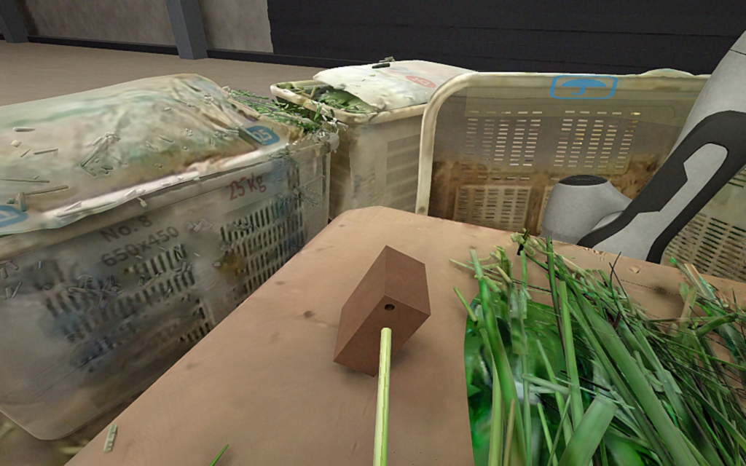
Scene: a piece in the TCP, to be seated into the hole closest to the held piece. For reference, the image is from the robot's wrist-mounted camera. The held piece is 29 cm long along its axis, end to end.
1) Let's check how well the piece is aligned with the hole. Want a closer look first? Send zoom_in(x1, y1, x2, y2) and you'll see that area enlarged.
zoom_in(290, 220, 450, 380)
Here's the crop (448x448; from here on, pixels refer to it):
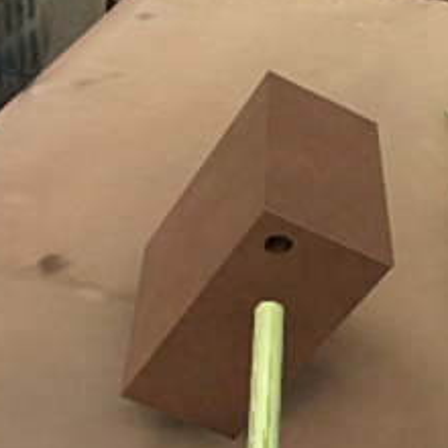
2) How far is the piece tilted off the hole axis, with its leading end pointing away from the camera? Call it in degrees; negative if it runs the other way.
1
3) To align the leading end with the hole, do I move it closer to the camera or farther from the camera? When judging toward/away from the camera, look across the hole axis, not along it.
Farther
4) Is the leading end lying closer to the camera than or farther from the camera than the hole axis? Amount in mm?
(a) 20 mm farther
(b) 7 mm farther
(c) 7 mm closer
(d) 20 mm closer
c
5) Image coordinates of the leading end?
(269, 305)
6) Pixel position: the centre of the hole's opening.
(278, 244)
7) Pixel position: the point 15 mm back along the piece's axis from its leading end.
(266, 375)
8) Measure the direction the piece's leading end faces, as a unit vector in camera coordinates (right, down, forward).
[0.07, -0.52, 0.85]
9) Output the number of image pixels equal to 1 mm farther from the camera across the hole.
3.7
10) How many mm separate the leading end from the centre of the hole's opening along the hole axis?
22 mm
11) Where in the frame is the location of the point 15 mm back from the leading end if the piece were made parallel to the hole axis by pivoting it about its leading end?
(268, 376)
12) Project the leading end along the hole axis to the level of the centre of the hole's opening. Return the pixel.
(271, 217)
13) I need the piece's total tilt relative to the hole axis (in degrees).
1
